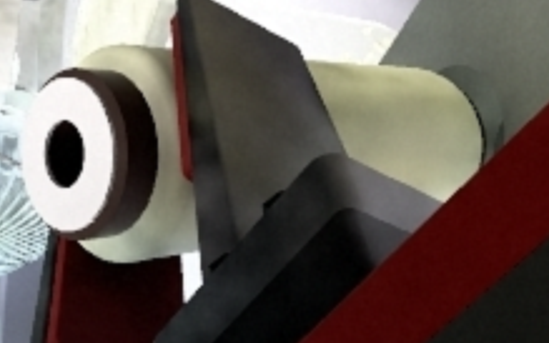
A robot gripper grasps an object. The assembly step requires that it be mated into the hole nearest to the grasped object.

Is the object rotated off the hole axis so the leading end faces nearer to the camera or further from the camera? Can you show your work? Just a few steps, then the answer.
If it were straight, the object would be seen about 56° from end-on
It's seen about 27° from end-on
Its back end leans 56 - 27 = 29° nearer to the camera, so its leading end points further from the camera
So: further
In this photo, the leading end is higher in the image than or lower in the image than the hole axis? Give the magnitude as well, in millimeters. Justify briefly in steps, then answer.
Leading end at (420, 142), hole at (448, 145)
Gap along the axis ≈ 9.9 mm
Pushed straight in, it lands at (448, 146)
Its miss has a component of 1.4 px toward the bottom of the picture
Scale that way ≈ 3.42 px/mm
Offset = 1.4 / 3.42 = 0.4 mm
So: 0.4 mm lower
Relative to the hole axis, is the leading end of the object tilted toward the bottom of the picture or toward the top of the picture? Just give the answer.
up
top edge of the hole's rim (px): (457, 64)
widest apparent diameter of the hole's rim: 163 px
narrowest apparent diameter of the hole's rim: 100 px
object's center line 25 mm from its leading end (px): (375, 144)
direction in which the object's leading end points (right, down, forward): [0.63, 0.03, 0.77]
